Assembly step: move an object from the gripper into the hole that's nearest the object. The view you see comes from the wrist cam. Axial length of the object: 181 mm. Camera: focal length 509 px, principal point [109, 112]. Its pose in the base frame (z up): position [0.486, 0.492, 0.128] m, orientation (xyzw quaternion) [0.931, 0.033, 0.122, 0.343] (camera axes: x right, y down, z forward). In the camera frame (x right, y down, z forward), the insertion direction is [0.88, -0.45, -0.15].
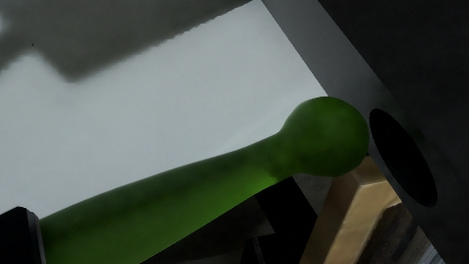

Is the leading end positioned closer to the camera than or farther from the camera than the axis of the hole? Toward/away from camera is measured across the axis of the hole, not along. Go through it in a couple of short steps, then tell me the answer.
Leading end at [365, 122], hole at [400, 158]
Gap along the axis ≈ 3.1 mm
Pushed straight in, it lands at [378, 115]
Its miss has a component of 3.9 px closer to the camera
Scale that way ≈ 1.4 px/mm
Offset = 3.9 / 1.4 = 2.8 mm
Answer: Closer

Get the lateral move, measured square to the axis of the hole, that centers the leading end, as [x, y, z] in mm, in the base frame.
[4.3, -6.3, 6.8]

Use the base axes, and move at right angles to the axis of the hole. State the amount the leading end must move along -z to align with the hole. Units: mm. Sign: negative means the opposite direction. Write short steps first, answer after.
Move down in the image ≈ 9.8 mm, along [0.30, -0.44, 0.84]
Move farther from the camera ≈ 2.8 mm, along [0.48, -0.69, -0.54]
z: 9.8 × 0.84 + 2.8 × -0.54 = 6.7 mm
Answer: -6.7

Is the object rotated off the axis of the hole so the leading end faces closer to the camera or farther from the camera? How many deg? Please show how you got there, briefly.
Leading end at [365, 122]
50 mm back along its center line: [153, 208]
If it were straight, that would be at [157, 219]
The difference has a component of 0.7 px farther from the camera
At about 0.73 px/mm, that's 0.7 / 0.73 = 1.0 mm
Its rear end leans asin(1.0 / 50) = 1° that way, so its leading end points closer to the camera
Answer: 1° closer

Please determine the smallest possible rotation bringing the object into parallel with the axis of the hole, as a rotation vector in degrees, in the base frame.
[-2, 3, 1]

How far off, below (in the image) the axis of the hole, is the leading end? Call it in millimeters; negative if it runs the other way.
-9.8

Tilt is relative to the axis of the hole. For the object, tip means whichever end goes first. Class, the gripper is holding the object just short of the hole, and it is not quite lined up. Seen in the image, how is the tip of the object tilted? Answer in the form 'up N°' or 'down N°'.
down 3°

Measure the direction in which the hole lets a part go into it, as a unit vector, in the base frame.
[0.82, 0.57, 0.00]
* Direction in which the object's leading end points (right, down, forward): [0.89, -0.41, -0.19]
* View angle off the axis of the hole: 74°
